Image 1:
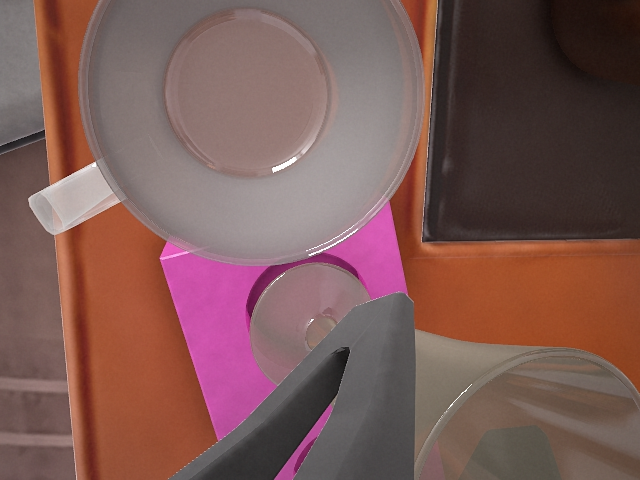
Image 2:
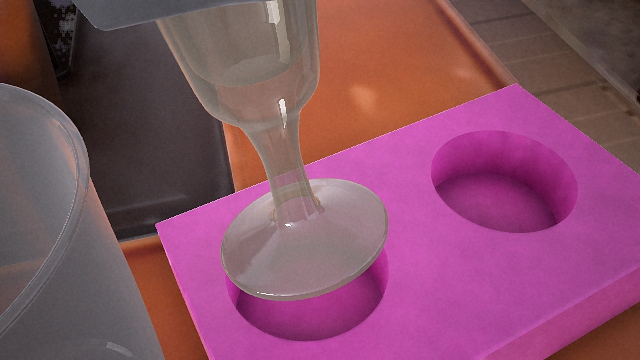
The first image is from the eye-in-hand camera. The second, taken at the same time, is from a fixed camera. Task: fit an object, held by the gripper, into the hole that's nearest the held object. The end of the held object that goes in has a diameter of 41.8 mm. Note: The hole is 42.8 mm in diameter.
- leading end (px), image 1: (313, 327)
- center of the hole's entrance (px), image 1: (309, 312)
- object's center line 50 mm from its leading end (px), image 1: (385, 375)
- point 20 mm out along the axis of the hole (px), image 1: (317, 336)
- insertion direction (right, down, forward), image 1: [-0.13, -0.25, 0.96]
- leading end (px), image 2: (304, 236)
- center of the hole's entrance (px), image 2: (307, 266)
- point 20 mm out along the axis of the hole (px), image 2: (303, 217)
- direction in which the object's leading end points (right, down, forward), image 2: [0.22, 0.80, 0.56]
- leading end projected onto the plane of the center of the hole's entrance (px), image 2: (306, 267)
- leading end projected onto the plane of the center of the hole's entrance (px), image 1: (308, 312)
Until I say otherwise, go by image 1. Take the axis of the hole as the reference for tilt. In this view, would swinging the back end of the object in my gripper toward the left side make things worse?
No
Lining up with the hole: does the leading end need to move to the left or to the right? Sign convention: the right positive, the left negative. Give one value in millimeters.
0.3
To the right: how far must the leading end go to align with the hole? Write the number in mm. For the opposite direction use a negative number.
0.3
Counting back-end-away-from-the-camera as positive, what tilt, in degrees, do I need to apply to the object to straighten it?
4.3 degrees
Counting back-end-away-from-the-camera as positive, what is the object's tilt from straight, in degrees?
-4.3 degrees
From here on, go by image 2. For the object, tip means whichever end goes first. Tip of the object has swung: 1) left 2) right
2
